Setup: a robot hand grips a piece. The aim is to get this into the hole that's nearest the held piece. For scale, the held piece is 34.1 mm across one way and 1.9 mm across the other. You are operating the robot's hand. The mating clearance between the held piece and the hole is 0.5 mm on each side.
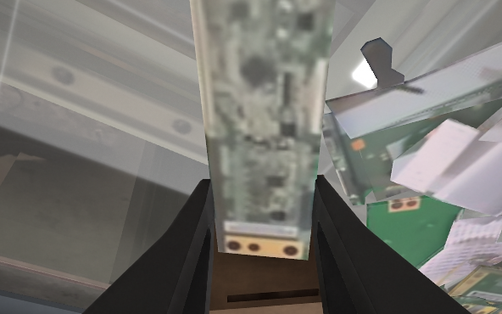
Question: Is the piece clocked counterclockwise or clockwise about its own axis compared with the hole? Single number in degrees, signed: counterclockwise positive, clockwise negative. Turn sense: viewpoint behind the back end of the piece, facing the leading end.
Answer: -9
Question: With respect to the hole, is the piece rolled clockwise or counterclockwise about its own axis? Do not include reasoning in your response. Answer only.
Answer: clockwise
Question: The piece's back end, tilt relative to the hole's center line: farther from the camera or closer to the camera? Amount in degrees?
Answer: farther, 3 degrees
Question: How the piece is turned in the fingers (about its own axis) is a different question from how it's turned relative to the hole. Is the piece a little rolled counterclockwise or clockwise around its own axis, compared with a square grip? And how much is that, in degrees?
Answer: clockwise, 8 degrees
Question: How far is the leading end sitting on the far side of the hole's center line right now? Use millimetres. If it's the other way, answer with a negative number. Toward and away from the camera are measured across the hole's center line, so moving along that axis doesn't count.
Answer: 10.7
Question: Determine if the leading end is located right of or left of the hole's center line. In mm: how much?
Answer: left, 1.6 mm
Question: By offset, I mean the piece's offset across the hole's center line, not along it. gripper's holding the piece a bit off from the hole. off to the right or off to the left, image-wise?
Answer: to the left
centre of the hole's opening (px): (273, 295)
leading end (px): (262, 254)
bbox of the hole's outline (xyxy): [227, 288, 319, 302]
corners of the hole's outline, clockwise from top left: (227, 295), (318, 288), (319, 295), (227, 302)
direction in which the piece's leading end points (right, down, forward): [0.01, 0.77, 0.64]
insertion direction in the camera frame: [0.09, 0.72, 0.68]
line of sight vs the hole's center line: 29 degrees
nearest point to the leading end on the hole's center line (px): (270, 278)
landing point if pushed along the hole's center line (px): (265, 271)
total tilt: 6 degrees
